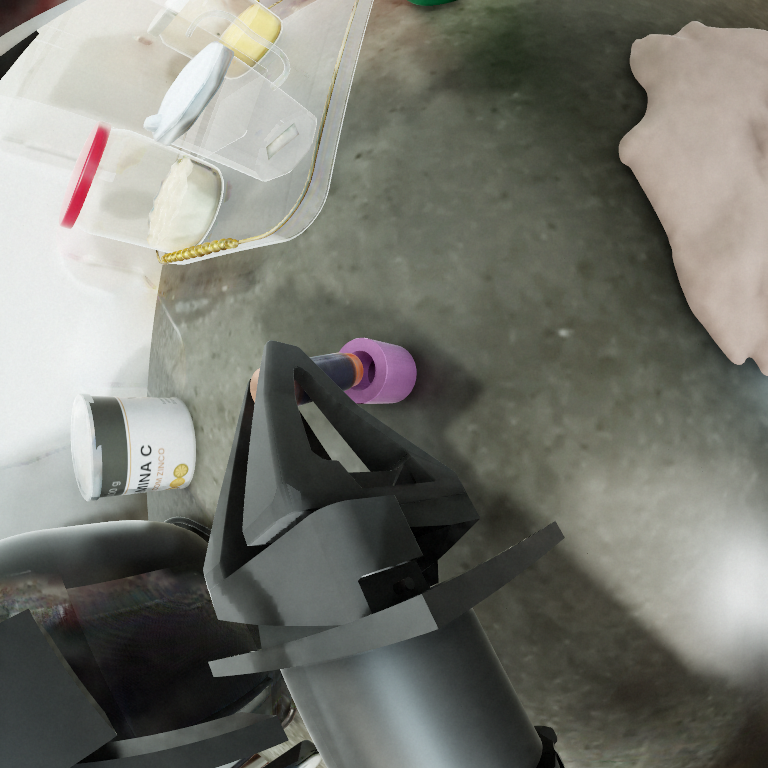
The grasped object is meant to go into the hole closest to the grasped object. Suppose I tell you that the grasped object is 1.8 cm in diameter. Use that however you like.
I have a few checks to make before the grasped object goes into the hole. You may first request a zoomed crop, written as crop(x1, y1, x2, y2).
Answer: crop(240, 260, 400, 420)
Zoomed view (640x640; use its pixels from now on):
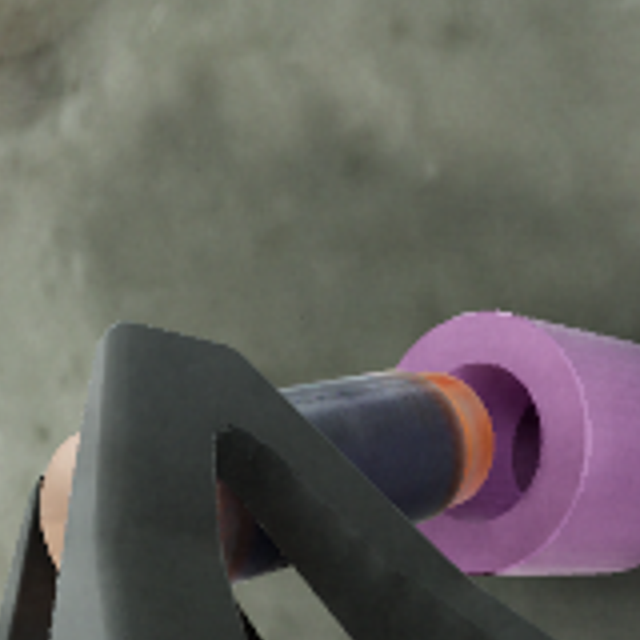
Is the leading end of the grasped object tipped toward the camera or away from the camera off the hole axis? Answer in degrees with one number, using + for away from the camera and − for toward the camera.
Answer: 7
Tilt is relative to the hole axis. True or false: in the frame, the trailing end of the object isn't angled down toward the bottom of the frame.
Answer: False
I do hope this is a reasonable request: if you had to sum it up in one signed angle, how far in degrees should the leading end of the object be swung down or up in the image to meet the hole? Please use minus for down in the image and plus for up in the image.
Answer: -10°
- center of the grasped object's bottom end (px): (436, 439)
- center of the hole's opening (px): (474, 442)
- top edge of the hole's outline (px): (483, 362)
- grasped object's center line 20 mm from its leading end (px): (340, 462)
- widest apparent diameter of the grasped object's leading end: 137 px
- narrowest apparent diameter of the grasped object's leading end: 115 px
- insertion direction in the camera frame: [0.53, 0.03, 0.85]
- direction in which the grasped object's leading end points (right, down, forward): [0.44, -0.16, 0.88]
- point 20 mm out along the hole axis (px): (371, 431)
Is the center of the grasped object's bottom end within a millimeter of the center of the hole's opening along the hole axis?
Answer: no
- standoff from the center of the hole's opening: 8 mm
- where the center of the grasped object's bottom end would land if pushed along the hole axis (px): (473, 443)
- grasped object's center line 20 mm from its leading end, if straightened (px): (325, 427)
